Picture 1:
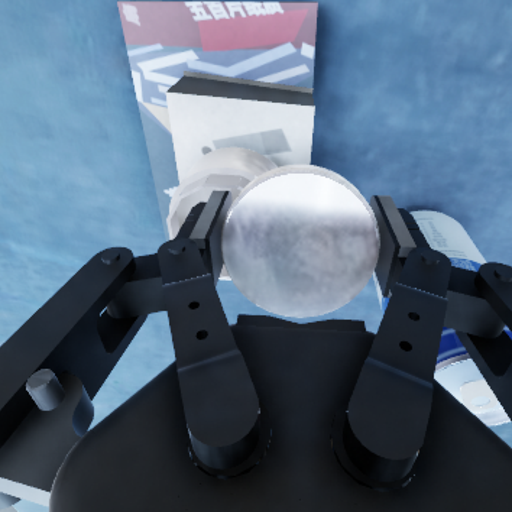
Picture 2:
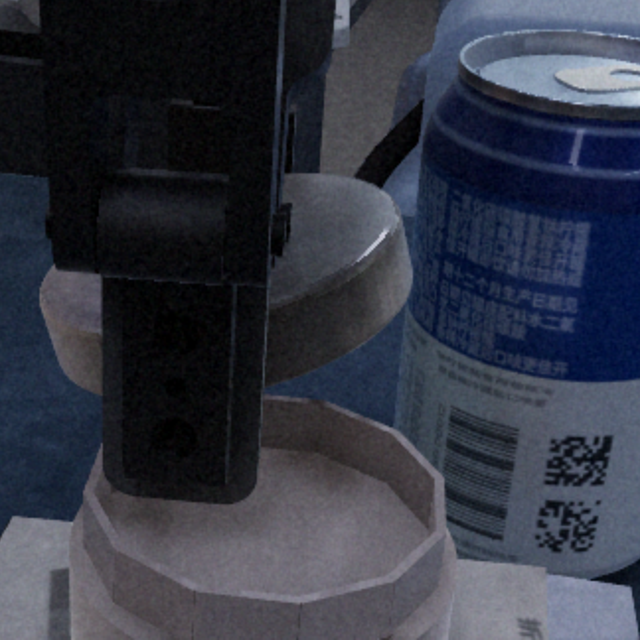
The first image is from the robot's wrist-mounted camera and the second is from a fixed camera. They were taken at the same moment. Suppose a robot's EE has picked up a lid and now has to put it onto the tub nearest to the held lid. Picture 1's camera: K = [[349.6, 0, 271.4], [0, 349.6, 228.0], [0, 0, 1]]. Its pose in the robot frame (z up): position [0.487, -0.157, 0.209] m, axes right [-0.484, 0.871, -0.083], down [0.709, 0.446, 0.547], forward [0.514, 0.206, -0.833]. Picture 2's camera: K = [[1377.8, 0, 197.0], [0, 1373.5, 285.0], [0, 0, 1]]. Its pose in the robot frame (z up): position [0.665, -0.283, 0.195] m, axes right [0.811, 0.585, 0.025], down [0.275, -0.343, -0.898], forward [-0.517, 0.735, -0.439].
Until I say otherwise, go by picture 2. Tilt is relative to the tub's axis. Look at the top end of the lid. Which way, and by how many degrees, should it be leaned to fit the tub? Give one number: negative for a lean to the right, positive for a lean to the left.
-15°
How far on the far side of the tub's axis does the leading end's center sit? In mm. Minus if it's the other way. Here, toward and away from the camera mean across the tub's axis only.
33.1
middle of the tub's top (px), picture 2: (266,483)
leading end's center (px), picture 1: (298,237)
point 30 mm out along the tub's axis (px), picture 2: (277,296)
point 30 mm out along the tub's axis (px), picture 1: (208,281)
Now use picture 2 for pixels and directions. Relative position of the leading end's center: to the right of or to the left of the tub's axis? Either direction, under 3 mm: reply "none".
left
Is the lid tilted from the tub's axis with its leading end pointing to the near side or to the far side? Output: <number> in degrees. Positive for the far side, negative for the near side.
-2
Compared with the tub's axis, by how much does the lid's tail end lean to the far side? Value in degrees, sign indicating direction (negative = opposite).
2
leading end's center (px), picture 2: (234,313)
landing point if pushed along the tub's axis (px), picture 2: (231,368)
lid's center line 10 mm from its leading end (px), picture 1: (299,246)
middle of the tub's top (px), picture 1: (224,236)
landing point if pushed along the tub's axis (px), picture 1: (299,223)
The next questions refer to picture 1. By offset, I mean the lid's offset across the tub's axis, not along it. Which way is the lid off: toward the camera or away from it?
Toward the camera, 13.8 mm.
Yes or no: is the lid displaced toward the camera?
Yes
